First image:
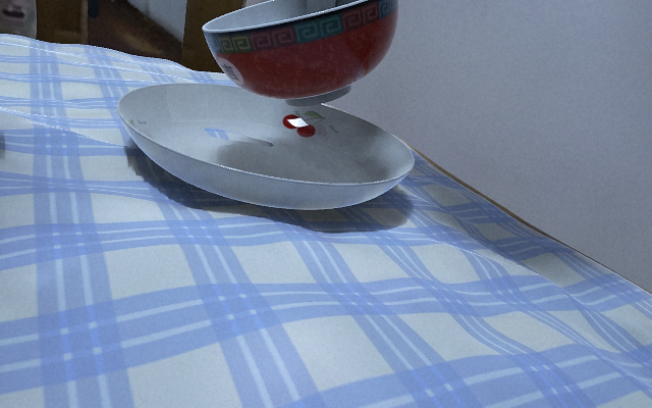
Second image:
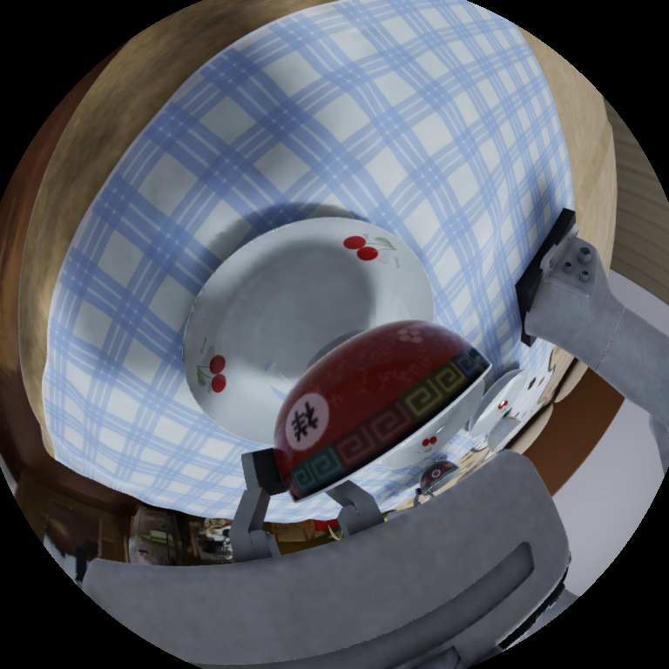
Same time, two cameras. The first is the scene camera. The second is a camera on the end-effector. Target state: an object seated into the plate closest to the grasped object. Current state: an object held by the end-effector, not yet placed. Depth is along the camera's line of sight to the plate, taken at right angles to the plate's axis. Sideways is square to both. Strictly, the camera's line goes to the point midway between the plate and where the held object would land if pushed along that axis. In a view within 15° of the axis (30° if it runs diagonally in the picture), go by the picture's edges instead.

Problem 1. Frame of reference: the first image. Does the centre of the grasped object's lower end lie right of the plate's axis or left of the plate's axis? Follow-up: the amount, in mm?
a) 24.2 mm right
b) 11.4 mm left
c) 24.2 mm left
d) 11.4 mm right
a

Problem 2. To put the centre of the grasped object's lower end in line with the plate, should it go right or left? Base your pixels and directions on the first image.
left

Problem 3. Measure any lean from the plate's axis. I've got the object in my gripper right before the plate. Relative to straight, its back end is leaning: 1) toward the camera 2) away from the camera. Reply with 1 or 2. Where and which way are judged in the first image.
1

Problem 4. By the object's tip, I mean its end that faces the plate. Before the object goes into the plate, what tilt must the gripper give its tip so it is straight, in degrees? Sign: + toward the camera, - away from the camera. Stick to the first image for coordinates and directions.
+5°

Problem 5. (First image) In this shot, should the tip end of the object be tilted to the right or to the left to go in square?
It should be tilted to the left.

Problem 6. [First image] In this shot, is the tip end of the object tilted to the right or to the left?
It's tilted to the right.

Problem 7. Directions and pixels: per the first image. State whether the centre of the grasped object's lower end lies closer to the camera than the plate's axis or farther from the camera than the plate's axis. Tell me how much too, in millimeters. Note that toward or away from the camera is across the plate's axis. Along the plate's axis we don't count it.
closer, 4.1 mm

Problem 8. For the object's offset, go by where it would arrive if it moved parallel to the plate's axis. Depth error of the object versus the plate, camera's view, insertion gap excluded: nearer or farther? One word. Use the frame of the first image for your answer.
nearer
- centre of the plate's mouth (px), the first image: (273, 123)
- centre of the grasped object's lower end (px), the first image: (318, 94)
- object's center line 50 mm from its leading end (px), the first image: (300, 11)
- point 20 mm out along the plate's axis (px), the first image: (279, 93)
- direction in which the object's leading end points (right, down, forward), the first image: [0.20, 0.86, 0.48]
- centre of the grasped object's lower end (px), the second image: (338, 356)
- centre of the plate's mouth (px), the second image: (327, 362)
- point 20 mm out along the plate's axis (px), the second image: (338, 380)
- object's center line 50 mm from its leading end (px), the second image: (392, 432)
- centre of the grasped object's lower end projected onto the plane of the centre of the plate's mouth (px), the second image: (322, 333)
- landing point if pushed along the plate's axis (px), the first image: (309, 133)

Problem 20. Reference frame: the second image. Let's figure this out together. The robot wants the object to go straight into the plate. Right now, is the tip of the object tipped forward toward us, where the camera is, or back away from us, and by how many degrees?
Forward toward us, 25 degrees.

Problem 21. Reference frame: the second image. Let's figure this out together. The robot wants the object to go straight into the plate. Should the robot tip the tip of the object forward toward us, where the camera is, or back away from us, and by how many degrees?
Back away from us, 25 degrees.

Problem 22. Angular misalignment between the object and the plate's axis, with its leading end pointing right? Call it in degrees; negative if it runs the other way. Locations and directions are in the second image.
-1
